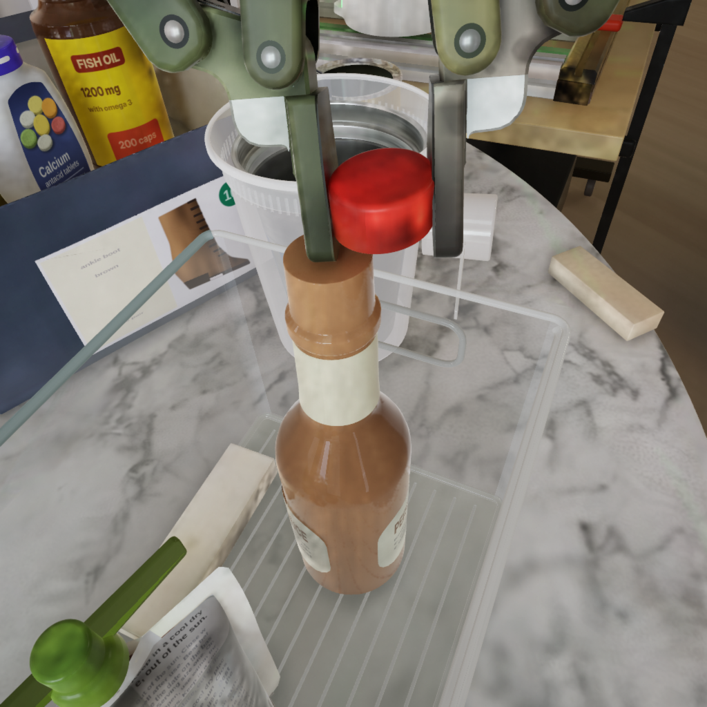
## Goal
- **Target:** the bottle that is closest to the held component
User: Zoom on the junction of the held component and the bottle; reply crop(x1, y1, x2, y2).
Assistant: crop(200, 110, 520, 430)
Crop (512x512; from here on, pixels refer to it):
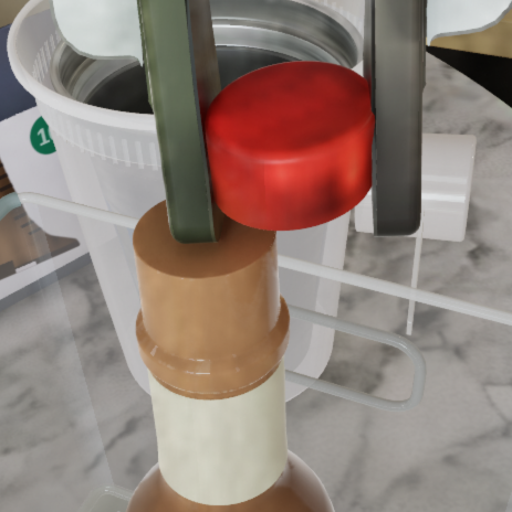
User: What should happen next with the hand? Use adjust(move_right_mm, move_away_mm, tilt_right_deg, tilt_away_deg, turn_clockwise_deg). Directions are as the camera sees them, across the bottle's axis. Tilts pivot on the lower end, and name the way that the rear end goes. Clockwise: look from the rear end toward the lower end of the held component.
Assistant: adjust(-14.0, -0.5, 4, 0, 0)
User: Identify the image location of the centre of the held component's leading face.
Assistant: (293, 177)
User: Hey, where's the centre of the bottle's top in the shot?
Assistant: (203, 231)
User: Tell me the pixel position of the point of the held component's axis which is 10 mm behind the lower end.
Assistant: (287, 118)
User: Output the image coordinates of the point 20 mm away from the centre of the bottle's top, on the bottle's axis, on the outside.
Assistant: (191, 115)
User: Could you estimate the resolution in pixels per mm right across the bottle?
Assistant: 6.4
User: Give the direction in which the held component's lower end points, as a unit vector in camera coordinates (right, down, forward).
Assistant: [0.12, 0.66, 0.74]
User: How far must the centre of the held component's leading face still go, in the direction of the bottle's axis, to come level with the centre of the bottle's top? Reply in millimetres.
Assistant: 8 mm
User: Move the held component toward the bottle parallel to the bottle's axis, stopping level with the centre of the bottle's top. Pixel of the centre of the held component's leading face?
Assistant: (293, 223)
